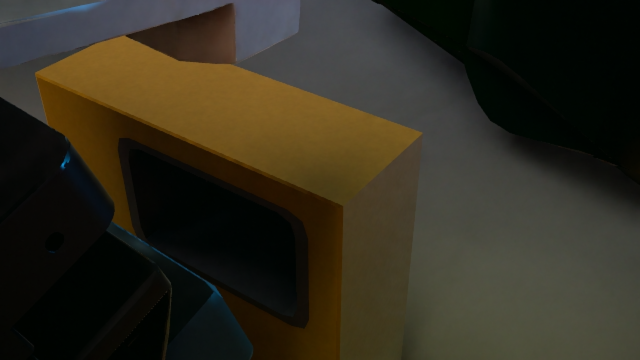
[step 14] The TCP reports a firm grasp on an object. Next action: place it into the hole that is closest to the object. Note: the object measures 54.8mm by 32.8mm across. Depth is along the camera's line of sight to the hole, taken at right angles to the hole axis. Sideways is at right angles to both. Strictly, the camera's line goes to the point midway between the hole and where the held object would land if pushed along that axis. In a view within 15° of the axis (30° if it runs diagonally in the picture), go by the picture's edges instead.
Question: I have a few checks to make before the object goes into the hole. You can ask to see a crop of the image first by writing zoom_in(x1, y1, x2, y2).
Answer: zoom_in(40, 30, 370, 360)
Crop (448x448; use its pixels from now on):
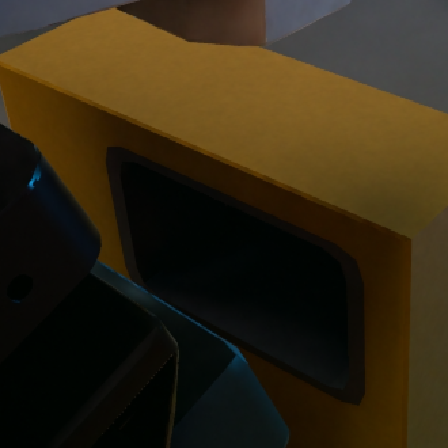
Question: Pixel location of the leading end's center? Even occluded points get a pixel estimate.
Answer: [173, 327]
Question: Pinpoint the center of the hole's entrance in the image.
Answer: [230, 273]
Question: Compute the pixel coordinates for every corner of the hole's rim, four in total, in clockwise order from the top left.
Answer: [115, 153], [345, 258], [349, 397], [140, 285]
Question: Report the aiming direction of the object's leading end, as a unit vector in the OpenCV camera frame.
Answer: [0.60, -0.69, 0.40]
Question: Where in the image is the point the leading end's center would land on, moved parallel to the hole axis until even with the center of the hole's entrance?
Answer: [238, 275]
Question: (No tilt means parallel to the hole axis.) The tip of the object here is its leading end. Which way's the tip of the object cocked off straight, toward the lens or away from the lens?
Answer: Toward
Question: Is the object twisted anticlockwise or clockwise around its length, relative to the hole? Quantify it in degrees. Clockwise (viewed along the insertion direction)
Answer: Anticlockwise, 2°
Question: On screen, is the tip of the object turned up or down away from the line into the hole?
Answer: up
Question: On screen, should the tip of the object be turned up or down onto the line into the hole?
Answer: down
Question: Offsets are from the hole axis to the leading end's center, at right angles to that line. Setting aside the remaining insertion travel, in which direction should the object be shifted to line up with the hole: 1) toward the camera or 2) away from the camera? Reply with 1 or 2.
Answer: 2
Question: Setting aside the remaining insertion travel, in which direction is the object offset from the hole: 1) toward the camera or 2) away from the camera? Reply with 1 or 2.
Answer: 1
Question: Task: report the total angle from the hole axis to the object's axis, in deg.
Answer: 19°
